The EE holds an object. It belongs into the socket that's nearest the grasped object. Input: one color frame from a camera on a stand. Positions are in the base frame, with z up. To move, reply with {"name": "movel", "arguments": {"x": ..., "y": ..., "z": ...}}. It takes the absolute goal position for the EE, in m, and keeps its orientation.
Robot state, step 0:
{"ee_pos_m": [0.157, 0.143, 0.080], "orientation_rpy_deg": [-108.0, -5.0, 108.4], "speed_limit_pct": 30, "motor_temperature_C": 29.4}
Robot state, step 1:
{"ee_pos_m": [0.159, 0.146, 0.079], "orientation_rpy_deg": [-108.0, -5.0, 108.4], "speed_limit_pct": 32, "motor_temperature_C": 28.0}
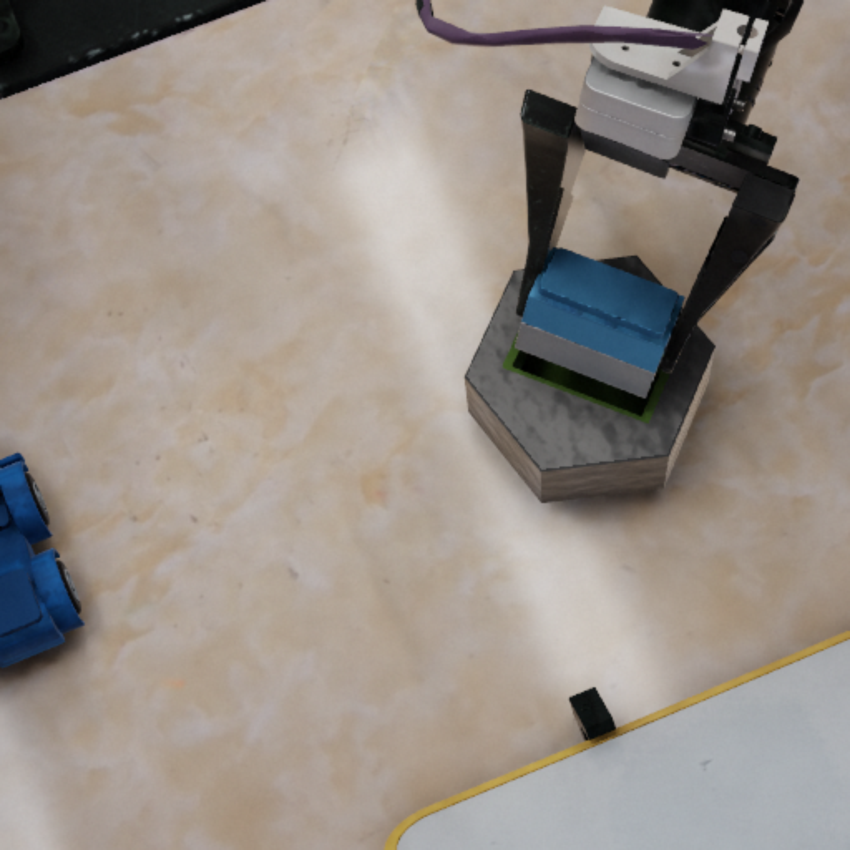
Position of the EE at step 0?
[0.157, 0.143, 0.080]

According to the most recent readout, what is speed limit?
32%

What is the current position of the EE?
[0.159, 0.146, 0.079]
